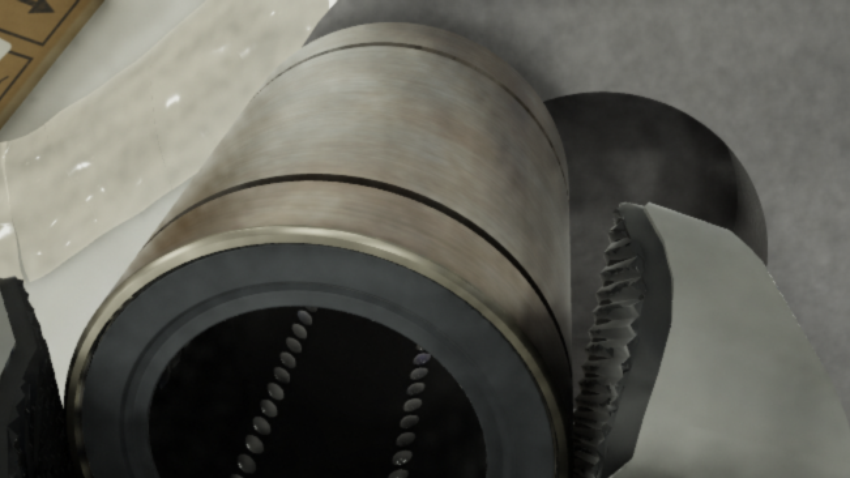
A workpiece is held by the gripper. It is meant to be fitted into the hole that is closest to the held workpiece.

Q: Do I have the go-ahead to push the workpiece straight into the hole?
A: No. Tilt the workpiece's back end 2° left and 9° towards the camera, pivoting on its leading end. Move the workpiece 32 mm right and 7 mm away from the camera. Then slide it straight in.
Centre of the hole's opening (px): [596, 258]
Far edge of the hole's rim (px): [562, 406]
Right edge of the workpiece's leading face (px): [565, 216]
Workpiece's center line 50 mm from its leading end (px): [346, 357]
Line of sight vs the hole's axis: 17°
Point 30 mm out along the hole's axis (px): [602, 324]
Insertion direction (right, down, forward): [0.11, -0.32, 0.94]
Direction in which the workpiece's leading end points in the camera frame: [0.10, -0.47, 0.88]
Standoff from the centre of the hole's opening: 6 mm
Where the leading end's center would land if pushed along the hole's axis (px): [405, 177]
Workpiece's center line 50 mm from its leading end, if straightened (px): [339, 292]
